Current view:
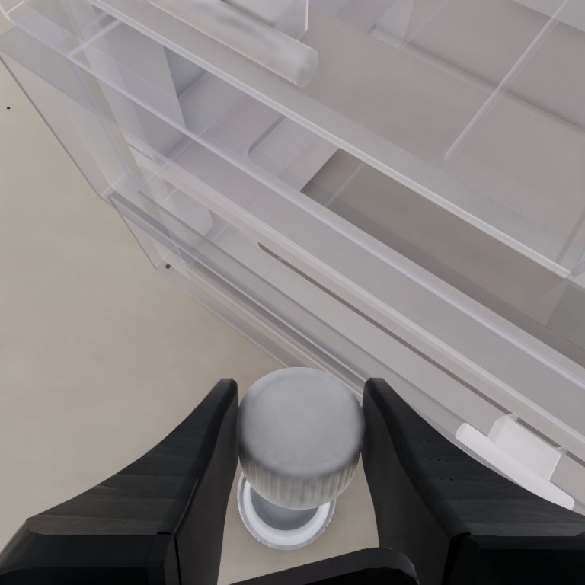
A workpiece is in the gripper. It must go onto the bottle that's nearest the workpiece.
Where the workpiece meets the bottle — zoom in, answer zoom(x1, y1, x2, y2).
zoom(120, 315, 390, 585)
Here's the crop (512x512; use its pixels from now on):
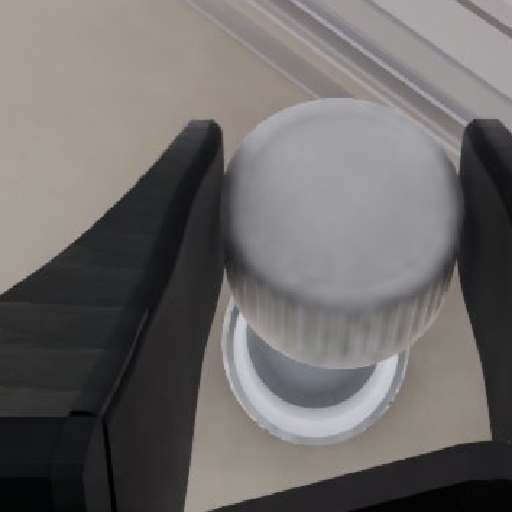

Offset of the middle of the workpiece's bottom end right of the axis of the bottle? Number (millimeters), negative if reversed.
+3.3

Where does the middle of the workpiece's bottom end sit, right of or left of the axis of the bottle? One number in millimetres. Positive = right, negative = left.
+3.3

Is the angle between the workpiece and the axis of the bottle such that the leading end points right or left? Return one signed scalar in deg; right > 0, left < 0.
-0.8

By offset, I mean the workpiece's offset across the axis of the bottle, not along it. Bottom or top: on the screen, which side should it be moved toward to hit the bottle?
bottom

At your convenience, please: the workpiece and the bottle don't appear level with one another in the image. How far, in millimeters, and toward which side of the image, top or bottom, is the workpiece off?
Toward the top, 13.1 mm

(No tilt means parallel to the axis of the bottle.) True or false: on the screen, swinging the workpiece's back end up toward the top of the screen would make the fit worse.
True

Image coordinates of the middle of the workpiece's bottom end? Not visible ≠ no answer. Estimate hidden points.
(338, 254)

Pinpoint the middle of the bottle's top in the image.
(316, 341)

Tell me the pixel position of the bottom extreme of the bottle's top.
(315, 446)

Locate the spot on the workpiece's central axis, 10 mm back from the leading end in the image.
(340, 220)

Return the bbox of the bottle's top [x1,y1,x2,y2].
[226, 245, 406, 446]

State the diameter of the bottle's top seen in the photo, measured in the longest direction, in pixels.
201

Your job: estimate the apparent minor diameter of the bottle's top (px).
180

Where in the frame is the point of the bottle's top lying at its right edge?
(406, 341)

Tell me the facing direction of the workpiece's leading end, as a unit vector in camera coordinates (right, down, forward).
[-0.03, 0.76, 0.65]

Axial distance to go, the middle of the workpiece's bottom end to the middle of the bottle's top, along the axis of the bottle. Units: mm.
Hard to tell when looking along the axis: roughly 5 to 21 mm. A look from the side would help.

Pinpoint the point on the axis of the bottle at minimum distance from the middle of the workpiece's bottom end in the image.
(317, 346)

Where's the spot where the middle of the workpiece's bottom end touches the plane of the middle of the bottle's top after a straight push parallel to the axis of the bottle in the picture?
(335, 259)

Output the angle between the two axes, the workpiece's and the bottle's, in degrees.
26.4
